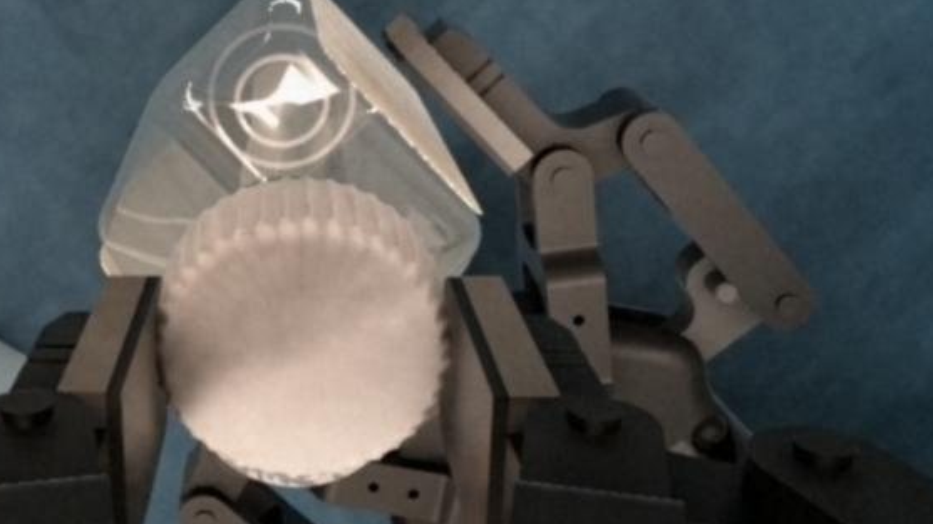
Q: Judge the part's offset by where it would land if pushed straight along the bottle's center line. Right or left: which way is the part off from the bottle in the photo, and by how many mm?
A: Right, 1.1 mm
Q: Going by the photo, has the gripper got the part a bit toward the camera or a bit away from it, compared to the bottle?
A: A bit toward the camera, 17.5 mm.
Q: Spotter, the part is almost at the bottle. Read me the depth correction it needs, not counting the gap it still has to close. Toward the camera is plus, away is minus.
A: -17.5 mm
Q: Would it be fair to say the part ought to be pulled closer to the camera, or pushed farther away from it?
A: pushed
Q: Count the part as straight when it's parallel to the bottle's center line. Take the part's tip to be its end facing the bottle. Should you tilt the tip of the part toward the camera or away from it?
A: away
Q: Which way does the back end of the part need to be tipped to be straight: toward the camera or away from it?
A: The back end needs to be tipped toward the camera.
